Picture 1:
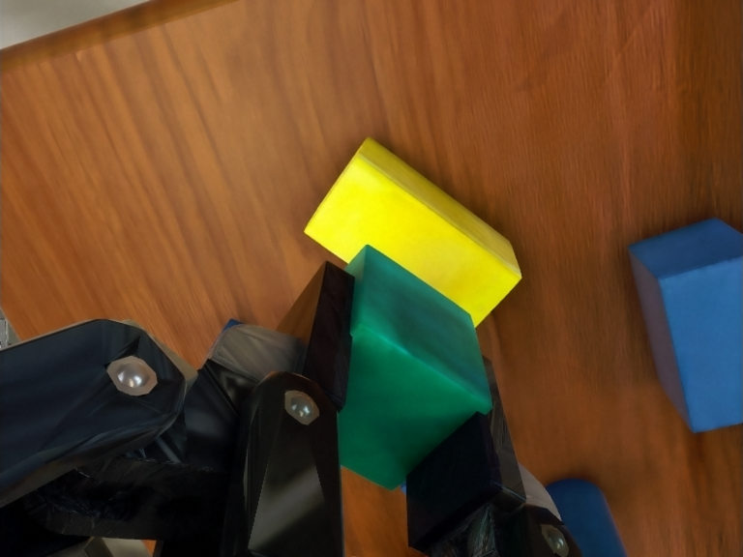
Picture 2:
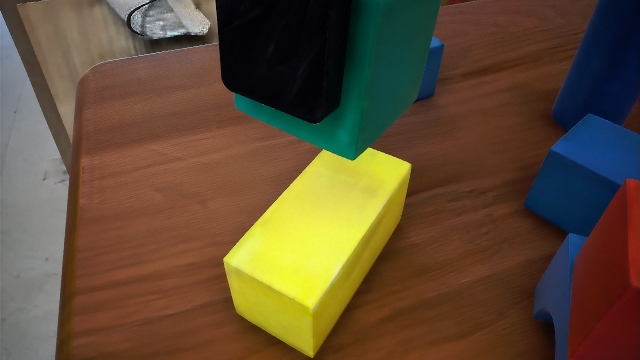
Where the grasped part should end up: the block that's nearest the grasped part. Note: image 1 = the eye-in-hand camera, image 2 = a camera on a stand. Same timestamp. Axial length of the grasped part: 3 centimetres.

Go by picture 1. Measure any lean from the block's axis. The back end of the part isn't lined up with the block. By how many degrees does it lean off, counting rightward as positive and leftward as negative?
+3.6°

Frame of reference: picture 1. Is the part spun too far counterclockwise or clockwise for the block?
Clockwise

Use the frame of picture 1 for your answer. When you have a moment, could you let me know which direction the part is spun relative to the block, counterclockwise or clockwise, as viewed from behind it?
Clockwise

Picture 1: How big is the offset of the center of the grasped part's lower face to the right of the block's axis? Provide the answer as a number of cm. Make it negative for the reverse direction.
-0.7

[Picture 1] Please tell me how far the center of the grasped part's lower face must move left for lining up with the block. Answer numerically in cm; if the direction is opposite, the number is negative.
-0.7

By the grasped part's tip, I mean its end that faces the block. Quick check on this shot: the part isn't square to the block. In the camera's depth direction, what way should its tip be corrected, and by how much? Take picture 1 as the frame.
Away from the camera, 4.5°

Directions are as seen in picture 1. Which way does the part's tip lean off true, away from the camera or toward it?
Toward
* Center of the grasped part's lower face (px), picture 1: (380, 322)
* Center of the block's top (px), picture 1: (413, 255)
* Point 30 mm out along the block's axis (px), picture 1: (410, 303)
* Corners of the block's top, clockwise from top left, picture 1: (356, 154), (524, 278), (461, 342), (301, 232)
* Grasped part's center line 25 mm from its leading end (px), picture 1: (378, 398)
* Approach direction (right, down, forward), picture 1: [0.09, -0.42, 0.90]
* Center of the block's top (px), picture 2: (326, 206)
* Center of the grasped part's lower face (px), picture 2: (329, 104)
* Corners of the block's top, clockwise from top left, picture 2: (336, 134), (413, 163), (312, 310), (220, 258)
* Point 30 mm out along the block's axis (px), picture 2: (327, 123)
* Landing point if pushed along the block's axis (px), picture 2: (328, 223)
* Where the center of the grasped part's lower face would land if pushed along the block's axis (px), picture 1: (390, 254)

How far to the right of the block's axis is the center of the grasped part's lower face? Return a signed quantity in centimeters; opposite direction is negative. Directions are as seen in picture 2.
0.1

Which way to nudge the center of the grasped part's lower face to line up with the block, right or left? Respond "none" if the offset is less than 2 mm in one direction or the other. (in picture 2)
none
